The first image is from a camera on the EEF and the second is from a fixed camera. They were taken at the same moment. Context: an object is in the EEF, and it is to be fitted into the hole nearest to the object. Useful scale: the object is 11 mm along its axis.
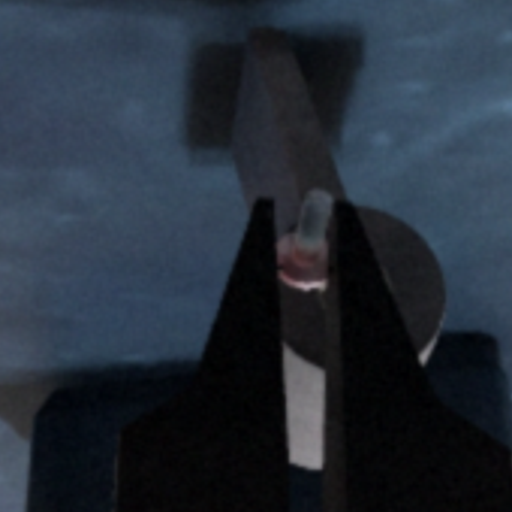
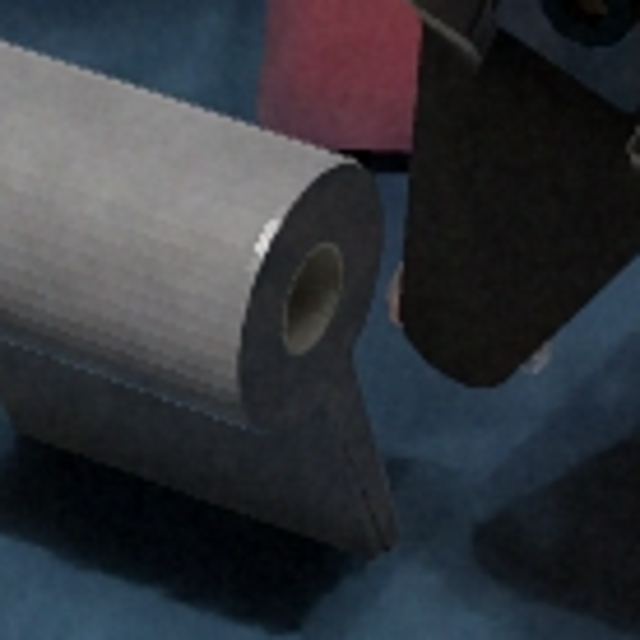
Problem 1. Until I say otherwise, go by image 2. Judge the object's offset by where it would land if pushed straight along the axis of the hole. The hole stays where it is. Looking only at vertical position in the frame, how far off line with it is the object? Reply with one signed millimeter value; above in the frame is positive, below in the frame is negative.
+3.4 mm
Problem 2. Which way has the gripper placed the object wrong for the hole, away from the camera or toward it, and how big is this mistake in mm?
Away from the camera, 4.1 mm.
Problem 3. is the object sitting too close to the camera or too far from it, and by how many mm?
too far from the camera, 4.1 mm
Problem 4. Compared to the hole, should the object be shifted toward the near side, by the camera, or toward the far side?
Toward the near side, 4.1 mm.
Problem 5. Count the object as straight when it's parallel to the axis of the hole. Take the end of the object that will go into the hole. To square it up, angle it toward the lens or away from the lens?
Away from the lens
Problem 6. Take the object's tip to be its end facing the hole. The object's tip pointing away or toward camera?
toward
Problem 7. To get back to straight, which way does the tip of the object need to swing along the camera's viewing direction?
Away from the camera
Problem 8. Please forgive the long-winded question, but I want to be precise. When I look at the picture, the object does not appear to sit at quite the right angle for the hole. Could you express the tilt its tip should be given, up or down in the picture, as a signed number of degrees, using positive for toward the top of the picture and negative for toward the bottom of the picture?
-12°
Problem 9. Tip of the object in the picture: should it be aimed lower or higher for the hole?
lower
